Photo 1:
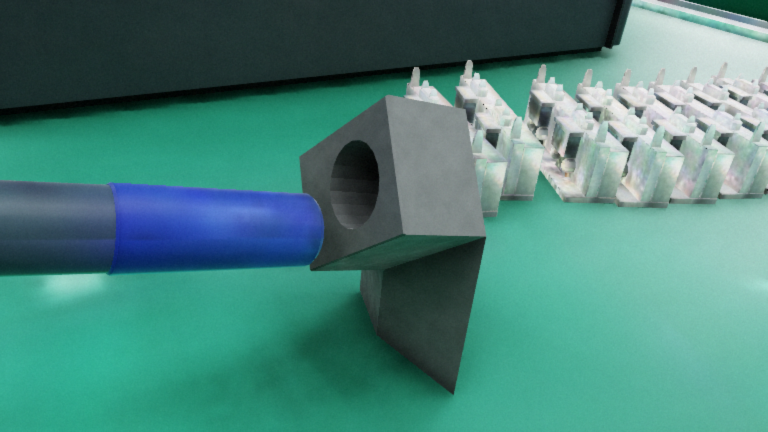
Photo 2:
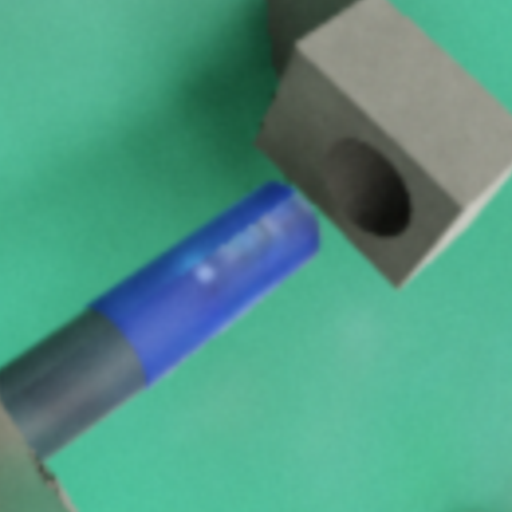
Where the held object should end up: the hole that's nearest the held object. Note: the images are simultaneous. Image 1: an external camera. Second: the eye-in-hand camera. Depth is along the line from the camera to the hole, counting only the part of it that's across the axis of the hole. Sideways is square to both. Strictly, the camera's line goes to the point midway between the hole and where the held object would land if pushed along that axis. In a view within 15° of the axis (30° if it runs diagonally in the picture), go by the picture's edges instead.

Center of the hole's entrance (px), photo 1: (353, 184)
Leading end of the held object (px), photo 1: (308, 229)
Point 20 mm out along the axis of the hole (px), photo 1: (274, 178)
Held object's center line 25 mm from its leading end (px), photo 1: (199, 229)
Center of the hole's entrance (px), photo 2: (365, 188)
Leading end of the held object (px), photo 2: (292, 216)
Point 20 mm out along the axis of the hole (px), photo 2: (291, 248)
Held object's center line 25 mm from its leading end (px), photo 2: (191, 291)
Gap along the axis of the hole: 9.4 mm
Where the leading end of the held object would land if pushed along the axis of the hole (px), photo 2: (325, 190)
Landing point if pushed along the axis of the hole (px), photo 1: (343, 230)

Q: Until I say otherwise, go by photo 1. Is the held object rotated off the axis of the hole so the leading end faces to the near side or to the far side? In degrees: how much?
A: Near side, 1 degree

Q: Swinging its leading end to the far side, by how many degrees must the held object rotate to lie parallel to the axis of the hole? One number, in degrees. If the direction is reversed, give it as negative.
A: +1

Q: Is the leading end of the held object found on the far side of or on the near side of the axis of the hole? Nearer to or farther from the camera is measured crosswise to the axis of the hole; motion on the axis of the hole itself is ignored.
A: Far side

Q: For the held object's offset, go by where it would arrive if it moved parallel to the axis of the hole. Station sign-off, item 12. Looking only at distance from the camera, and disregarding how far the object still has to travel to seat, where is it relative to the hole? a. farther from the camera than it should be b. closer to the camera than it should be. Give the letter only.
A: a

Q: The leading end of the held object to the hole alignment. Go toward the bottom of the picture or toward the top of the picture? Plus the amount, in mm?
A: Up, 10.8 mm

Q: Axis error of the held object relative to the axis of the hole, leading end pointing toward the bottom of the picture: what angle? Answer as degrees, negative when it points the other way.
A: -1

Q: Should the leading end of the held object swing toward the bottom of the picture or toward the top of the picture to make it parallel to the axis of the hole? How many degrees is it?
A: Down, 1 degree

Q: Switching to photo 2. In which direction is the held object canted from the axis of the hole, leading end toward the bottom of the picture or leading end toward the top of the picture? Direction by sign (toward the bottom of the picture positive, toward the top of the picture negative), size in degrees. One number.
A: +1
